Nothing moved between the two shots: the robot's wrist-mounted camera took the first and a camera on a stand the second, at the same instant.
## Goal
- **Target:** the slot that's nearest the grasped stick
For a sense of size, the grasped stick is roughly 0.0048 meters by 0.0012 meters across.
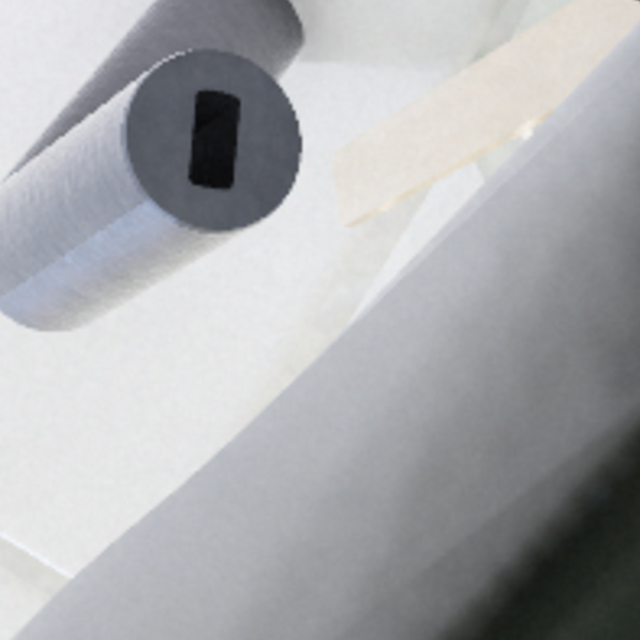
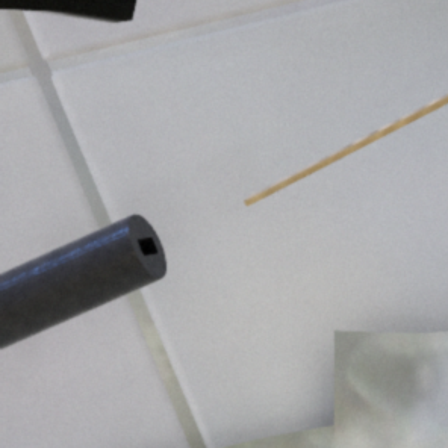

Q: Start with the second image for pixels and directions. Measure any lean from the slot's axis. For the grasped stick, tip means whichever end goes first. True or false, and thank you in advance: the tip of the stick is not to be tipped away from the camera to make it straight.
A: True
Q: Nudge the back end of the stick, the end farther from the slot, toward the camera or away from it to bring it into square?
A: Away from it
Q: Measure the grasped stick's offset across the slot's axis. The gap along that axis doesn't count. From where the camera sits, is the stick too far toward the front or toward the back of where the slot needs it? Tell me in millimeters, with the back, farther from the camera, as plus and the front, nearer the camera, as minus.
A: -8.5 mm
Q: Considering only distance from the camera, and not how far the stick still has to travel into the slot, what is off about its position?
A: It is too close to the camera
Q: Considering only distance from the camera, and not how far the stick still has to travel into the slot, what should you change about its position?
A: Move it farther from the camera
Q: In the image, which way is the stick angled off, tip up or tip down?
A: Tip down
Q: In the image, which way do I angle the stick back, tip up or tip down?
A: Tip up
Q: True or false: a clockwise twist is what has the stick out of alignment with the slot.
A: False
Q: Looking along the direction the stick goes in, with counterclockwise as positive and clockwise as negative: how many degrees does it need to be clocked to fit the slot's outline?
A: -13°
